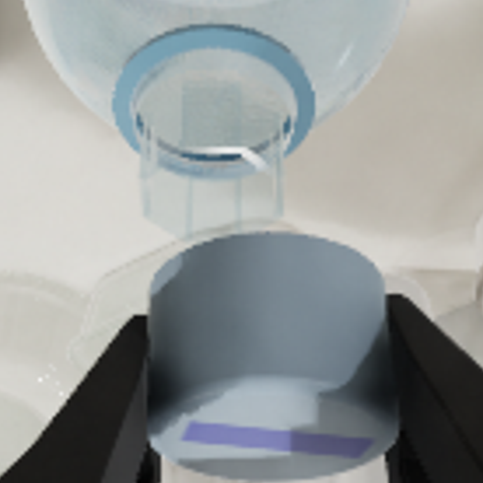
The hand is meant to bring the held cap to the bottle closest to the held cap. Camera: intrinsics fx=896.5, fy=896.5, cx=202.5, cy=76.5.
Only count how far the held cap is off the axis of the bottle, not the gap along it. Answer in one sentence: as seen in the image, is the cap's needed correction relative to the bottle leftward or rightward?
Its needed correction is leftward.
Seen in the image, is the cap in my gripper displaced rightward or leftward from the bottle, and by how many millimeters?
Rightward, 7 mm
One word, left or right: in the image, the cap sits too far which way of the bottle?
right
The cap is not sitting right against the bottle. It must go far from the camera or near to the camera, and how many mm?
Far from the camera, by 8 mm.
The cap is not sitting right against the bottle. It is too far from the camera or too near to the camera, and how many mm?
Too near to the camera, by 8 mm.
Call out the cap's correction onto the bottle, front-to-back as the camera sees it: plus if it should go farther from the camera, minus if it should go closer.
+8 mm
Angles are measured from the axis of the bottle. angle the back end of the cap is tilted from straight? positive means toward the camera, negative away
-6°
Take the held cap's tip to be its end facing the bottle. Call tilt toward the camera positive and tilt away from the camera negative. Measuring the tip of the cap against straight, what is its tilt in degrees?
+6°
